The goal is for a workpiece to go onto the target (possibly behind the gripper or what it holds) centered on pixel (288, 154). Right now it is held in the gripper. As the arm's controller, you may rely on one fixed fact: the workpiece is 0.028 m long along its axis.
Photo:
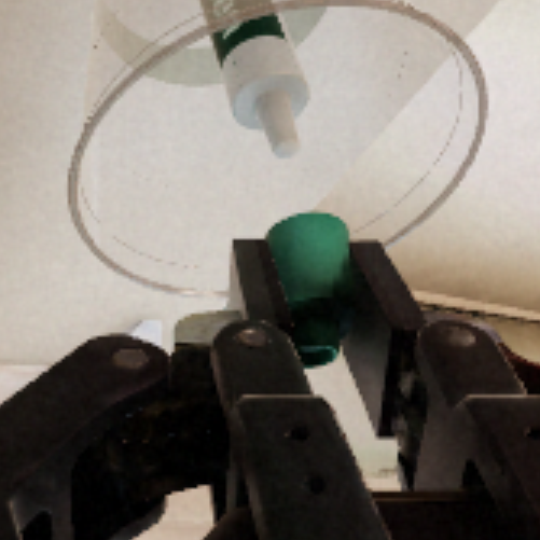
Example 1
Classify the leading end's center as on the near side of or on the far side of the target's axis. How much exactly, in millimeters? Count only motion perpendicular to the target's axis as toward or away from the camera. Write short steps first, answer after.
Leading end at [305, 235], target at [288, 154]
Gap along the axis ≈ 19.1 mm
Pushed straight on, it lands at [281, 166]
Its miss has a component of 8.9 px to the far side
Scale that way ≈ 3.0 px/mm
Offset = 8.9 / 3.0 = 3.0 mm
Final answer: Far side, 3.0 mm
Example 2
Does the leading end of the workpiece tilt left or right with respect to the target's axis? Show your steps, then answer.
Leading end at [305, 235]
20 mm back along its center line: [310, 321]
If it were straight, that would be at [333, 317]
The difference has a component of 23.7 px left
At about 5.29 px/mm, that's 23.7 / 5.29 = 4.5 mm
Its tail end leans asin(4.5 / 20) = 13° that way, so its leading end points right
Final answer: Right
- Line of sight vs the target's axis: 50 degrees
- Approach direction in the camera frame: [-0.20, -0.80, 0.56]
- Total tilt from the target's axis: 13 degrees
